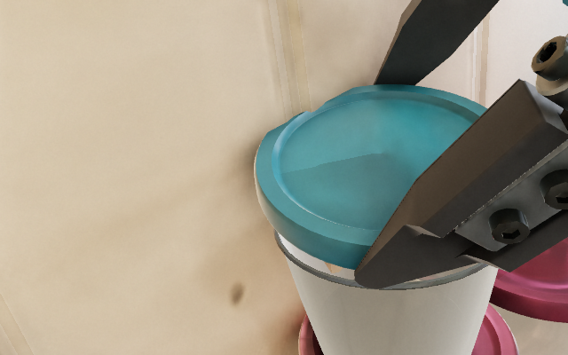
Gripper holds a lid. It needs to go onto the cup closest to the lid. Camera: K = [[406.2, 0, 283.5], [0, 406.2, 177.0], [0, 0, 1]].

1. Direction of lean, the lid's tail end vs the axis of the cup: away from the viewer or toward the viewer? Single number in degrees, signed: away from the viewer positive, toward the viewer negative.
-16
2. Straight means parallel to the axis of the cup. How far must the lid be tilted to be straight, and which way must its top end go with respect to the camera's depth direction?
16 degrees, top end away from the camera
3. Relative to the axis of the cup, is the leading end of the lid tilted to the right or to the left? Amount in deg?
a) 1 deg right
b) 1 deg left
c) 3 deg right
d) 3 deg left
d
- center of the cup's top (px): (384, 211)
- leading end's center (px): (381, 169)
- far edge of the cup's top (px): (382, 166)
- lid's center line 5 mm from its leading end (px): (381, 156)
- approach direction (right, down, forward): [0.15, 0.90, 0.40]
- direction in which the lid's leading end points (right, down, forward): [0.14, 0.75, 0.64]
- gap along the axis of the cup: 16.0 mm
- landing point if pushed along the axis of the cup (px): (383, 212)
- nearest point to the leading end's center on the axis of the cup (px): (382, 168)
